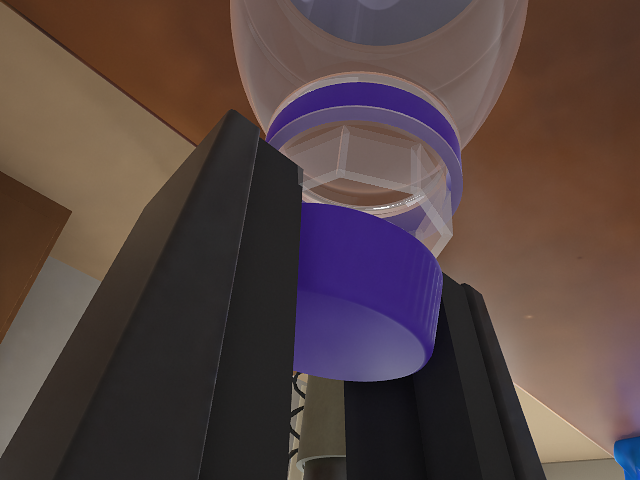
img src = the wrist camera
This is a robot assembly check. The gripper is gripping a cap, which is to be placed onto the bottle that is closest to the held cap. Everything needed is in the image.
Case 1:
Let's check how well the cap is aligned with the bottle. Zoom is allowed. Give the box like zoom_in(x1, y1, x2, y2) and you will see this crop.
zoom_in(90, 40, 460, 410)
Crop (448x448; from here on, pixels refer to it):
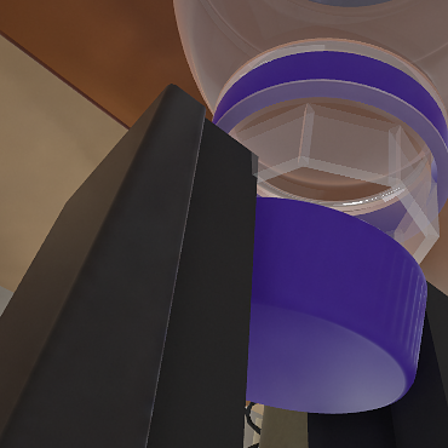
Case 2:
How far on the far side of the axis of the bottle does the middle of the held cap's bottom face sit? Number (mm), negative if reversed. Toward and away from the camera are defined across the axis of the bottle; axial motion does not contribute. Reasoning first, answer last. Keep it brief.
Leading end at (293, 278), bottle at (318, 239)
Gap along the axis ≈ 1.7 mm
Pushed straight on, it lands at (294, 267)
Its miss has a component of 30.5 px away from the camera
Scale that way ≈ 4.75 px/mm
Offset = 30.5 / 4.75 = 6.4 mm
=> 6.4
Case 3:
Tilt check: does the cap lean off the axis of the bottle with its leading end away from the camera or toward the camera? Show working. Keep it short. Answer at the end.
Leading end at (293, 278)
10 mm back along its center line: (277, 351)
If it were straight, that would be at (284, 350)
The difference has a component of 2.1 px away from the camera
At about 3.88 px/mm, that's 2.1 / 3.88 = 0.5 mm
Its back end leans asin(0.5 / 10) = 3° that way, so its leading end points toward the camera
=> toward
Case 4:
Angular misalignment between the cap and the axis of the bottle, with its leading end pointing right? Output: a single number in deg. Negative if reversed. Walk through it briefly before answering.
Leading end at (293, 278)
10 mm back along its center line: (277, 351)
If it were straight, that would be at (284, 350)
The difference has a component of 7.4 px left
At about 8.63 px/mm, that's 7.4 / 8.63 = 0.9 mm
Its back end leans asin(0.9 / 10) = 5° that way, so its leading end points right
=> 5
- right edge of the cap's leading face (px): (424, 302)
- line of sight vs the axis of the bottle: 53°
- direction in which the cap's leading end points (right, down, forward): [0.20, -0.82, 0.54]
